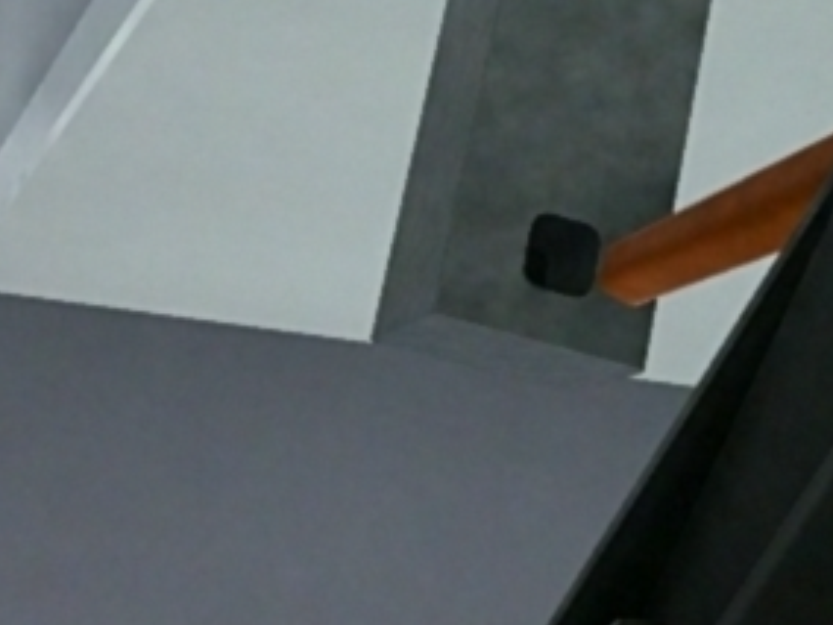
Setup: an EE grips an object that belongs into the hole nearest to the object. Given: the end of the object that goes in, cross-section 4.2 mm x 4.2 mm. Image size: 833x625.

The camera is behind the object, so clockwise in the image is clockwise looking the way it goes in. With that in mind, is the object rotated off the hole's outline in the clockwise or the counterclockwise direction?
It's rotated off in the clockwise direction.

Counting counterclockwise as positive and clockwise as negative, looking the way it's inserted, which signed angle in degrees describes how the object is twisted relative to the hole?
-14°

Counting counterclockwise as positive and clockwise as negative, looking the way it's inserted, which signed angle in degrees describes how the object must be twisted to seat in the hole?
14°

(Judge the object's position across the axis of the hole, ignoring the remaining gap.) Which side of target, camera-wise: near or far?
Near.

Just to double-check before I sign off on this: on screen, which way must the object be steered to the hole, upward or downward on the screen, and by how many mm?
Upward, 3.2 mm

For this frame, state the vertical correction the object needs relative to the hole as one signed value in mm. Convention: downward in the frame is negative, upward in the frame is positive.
+3.2 mm

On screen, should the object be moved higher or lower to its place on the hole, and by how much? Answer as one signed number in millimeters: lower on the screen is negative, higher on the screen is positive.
+3.2 mm
